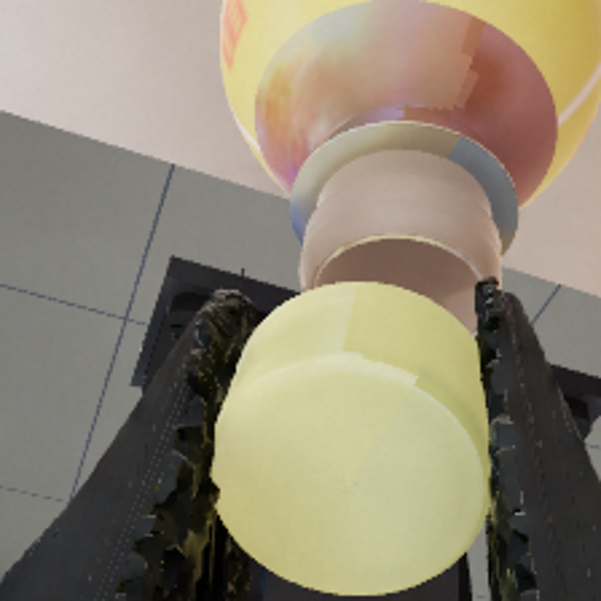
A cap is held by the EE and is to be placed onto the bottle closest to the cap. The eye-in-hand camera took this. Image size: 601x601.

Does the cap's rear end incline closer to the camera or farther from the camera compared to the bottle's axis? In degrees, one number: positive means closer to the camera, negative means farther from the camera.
21

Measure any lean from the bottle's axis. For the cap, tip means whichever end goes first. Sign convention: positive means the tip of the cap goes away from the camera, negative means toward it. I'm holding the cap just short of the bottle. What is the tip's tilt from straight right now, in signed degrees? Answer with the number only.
21

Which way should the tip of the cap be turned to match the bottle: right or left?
Left

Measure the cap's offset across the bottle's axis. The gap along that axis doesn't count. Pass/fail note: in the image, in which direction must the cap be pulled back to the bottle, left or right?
Right

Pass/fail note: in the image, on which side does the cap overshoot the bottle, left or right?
Left
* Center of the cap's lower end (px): (365,397)
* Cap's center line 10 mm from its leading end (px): (355,447)
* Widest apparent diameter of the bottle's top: 191 px
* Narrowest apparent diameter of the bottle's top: 130 px
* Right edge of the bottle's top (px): (494,305)
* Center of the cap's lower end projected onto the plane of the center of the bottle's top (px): (374,293)
